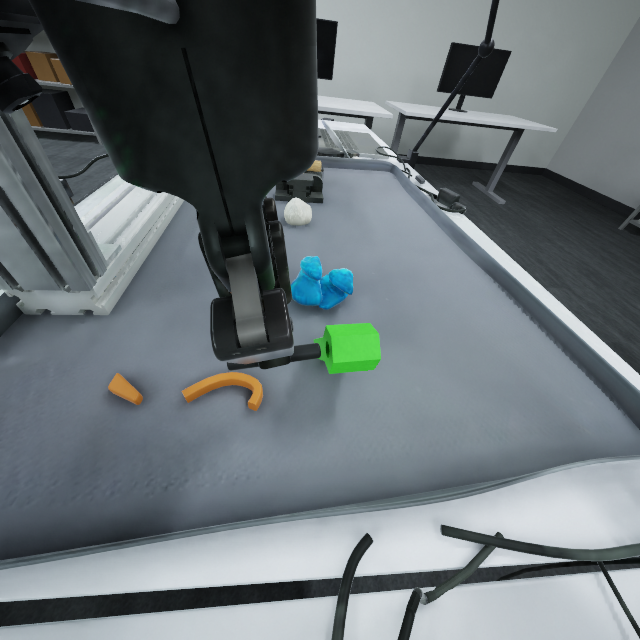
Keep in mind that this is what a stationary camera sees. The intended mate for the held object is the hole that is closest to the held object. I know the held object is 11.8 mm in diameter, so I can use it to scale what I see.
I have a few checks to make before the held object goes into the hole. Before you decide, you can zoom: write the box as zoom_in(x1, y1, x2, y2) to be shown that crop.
zoom_in(270, 300, 370, 400)
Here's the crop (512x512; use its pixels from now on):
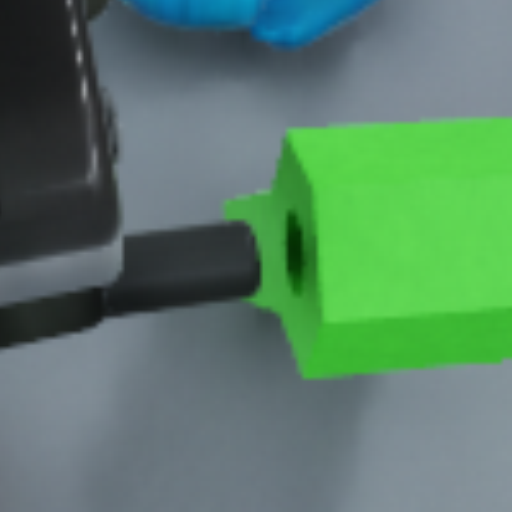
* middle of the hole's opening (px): (294, 253)
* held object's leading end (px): (255, 257)
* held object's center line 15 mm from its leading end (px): (156, 270)
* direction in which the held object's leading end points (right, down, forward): [0.97, -0.11, 0.20]
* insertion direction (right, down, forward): [0.98, -0.05, 0.19]
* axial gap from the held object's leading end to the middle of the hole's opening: 6.9 mm
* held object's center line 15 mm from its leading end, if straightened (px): (155, 264)
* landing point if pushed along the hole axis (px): (300, 253)
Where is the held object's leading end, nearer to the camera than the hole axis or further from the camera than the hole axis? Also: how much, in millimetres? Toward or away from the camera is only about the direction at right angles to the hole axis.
Hard to tell from this view: somewhere between 6.0 mm nearer and 10.0 mm further. A closer look or another angle would help.
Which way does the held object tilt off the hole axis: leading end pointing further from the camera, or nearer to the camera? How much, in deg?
further, 0.6°
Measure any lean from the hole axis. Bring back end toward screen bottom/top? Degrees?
Toward screen top, 3.6°
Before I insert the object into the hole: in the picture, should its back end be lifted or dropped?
Lifted
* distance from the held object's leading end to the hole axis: 4.2 mm
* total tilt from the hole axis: 3.6°
